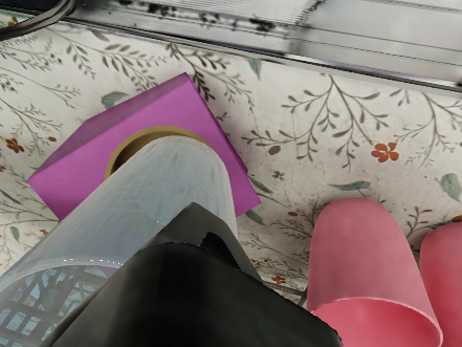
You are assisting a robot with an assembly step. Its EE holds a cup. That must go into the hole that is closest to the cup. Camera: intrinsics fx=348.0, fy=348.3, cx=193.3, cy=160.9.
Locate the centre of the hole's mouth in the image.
[165, 184]
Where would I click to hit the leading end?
[178, 184]
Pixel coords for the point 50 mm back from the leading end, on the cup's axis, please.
[164, 223]
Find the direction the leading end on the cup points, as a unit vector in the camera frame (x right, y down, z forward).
[0.10, -0.34, 0.93]
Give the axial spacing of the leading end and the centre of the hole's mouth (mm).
8 mm
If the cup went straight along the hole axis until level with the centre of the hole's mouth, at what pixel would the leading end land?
[177, 179]
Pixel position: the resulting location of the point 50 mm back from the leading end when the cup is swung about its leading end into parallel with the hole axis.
[185, 219]
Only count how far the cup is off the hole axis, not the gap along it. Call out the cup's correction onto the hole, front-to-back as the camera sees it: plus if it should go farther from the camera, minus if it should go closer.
+2 mm
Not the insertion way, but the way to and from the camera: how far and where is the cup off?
2 mm too close to the camera
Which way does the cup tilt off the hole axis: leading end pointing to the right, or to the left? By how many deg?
Right, 13°
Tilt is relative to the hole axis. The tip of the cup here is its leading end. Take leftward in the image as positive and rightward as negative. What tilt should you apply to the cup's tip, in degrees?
13°
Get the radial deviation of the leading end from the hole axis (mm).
9 mm
